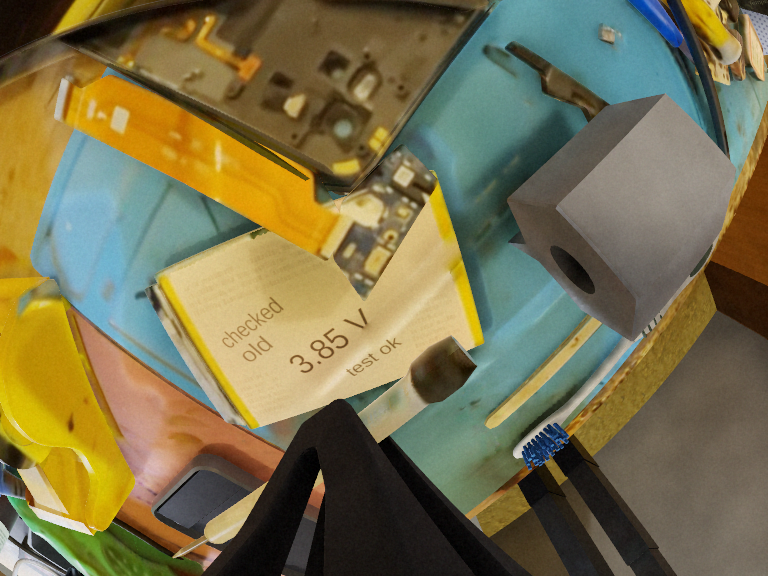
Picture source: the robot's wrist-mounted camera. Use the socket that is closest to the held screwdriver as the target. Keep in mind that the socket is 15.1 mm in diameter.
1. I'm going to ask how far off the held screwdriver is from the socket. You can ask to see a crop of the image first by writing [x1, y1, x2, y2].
[270, 120, 660, 510]
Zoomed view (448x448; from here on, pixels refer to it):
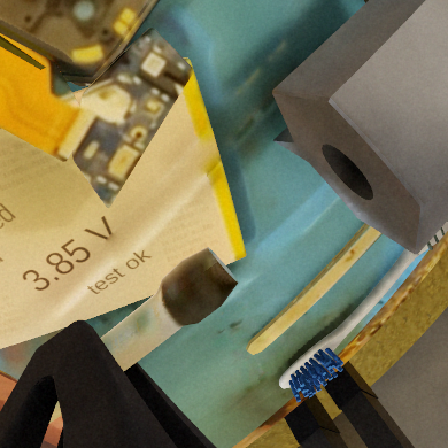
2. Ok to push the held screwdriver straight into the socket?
Not yet. Move the held screwdriver 3.3 mm toward the bottom of the picture and 6.3 mm to the far side. Then guide it straight in.
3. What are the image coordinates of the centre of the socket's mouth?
x=347, y=172
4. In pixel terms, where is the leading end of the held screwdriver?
x=223, y=264
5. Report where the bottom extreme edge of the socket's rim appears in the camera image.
x=371, y=199
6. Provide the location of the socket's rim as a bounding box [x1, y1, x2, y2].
[322, 144, 373, 200]
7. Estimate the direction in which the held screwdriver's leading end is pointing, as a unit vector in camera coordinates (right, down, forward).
[0.73, -0.67, -0.12]
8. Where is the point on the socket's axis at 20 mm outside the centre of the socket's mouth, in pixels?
x=277, y=238
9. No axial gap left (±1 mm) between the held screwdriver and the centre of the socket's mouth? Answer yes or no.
No
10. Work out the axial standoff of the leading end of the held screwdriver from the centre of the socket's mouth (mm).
31.4
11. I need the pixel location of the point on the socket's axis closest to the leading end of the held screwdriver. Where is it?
x=235, y=275
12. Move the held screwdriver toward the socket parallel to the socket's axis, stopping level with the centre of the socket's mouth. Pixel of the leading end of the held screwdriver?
x=342, y=153
